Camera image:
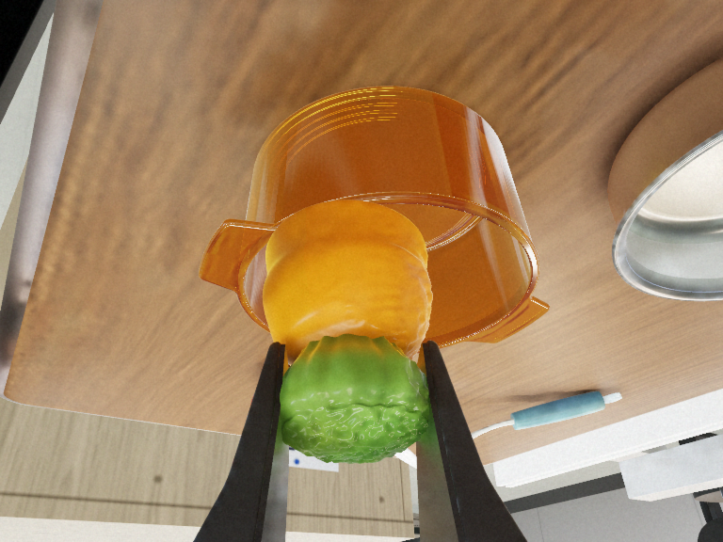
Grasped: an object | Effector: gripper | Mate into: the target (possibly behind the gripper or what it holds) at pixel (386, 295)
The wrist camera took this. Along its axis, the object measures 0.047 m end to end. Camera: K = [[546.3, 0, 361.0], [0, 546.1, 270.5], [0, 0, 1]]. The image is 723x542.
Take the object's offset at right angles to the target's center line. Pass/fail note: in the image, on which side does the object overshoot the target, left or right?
Left
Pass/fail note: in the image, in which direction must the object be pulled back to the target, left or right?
Right
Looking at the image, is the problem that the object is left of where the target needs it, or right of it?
It's left of it.
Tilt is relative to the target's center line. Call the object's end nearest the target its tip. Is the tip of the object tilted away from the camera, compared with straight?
Yes
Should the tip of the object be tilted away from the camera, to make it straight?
No
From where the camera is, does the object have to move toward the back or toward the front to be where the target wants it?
back
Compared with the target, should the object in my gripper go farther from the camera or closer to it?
It should go farther from the camera.
